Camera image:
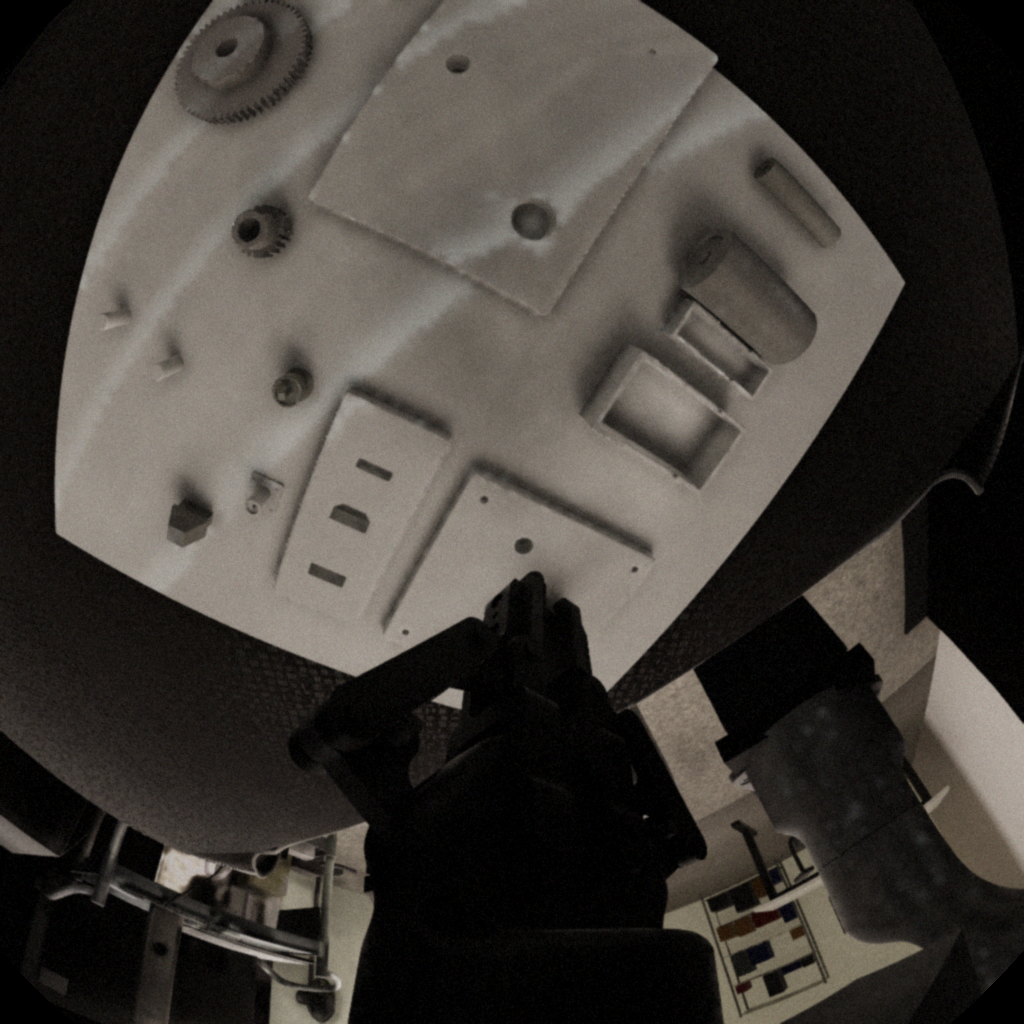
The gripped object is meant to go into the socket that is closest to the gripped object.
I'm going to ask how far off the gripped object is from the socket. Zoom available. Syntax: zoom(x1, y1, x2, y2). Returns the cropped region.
zoom(490, 510, 590, 610)
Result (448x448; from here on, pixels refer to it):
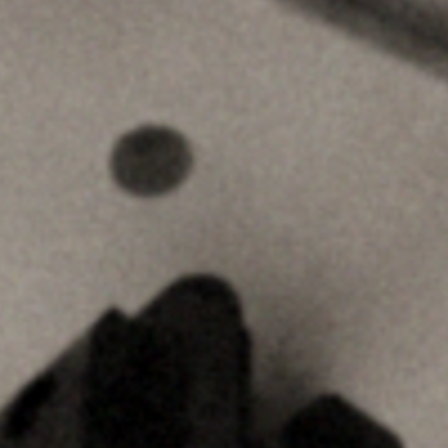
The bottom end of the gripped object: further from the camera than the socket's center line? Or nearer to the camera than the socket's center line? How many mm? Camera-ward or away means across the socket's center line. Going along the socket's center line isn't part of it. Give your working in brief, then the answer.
Leading end at (197, 308), socket at (151, 161)
Gap along the axis ≈ 29.8 mm
Pushed straight in, it lands at (155, 142)
Its miss has a component of 17.4 px nearer to the camera
Scale that way ≈ 7.76 px/mm
Offset = 17.4 / 7.76 = 2.2 mm
Answer: Nearer, 2.2 mm
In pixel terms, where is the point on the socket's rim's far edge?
(159, 194)
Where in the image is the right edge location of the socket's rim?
(191, 151)
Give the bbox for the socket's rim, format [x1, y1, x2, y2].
[110, 126, 191, 196]
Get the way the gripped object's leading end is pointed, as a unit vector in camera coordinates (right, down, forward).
[0.00, -0.41, 0.91]
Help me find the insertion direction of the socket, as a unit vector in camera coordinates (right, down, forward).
[-0.11, -0.48, 0.87]
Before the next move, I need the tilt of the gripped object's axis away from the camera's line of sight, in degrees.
33 degrees
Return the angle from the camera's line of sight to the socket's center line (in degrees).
34 degrees
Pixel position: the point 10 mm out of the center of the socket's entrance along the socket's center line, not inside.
(164, 213)
